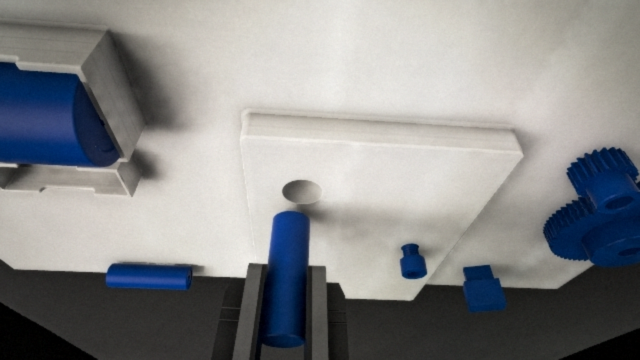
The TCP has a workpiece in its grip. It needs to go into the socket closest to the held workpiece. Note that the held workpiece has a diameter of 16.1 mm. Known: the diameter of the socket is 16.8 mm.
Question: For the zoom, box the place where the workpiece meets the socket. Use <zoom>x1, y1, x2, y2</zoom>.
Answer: <zoom>150, 90, 420, 360</zoom>
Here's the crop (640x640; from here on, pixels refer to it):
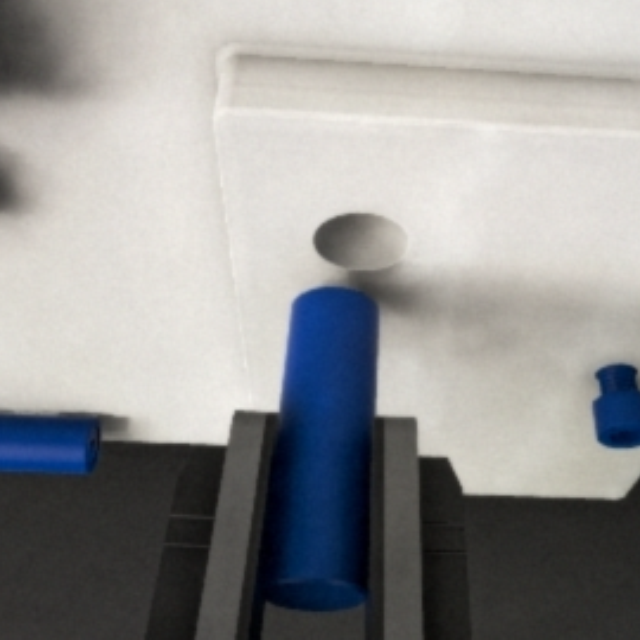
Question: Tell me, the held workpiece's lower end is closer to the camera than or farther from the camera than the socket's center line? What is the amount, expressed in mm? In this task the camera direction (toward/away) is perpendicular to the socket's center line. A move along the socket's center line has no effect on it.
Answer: 10.3 mm farther
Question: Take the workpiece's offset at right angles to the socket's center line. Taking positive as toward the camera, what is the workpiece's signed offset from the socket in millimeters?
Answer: -10.3 mm
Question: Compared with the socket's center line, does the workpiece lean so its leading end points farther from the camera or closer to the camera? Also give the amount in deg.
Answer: 0°
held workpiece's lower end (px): [335, 309]
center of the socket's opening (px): [361, 243]
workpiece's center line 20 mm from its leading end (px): [327, 411]
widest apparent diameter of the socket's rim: 95 px
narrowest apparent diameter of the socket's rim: 57 px
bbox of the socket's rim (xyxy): [313, 213, 408, 270]
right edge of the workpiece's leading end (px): [380, 312]
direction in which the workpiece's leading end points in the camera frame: [0.02, -0.78, 0.63]
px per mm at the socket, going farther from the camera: 3.4
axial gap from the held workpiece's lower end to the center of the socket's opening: 7.6 mm
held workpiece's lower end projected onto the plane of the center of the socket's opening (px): [337, 275]
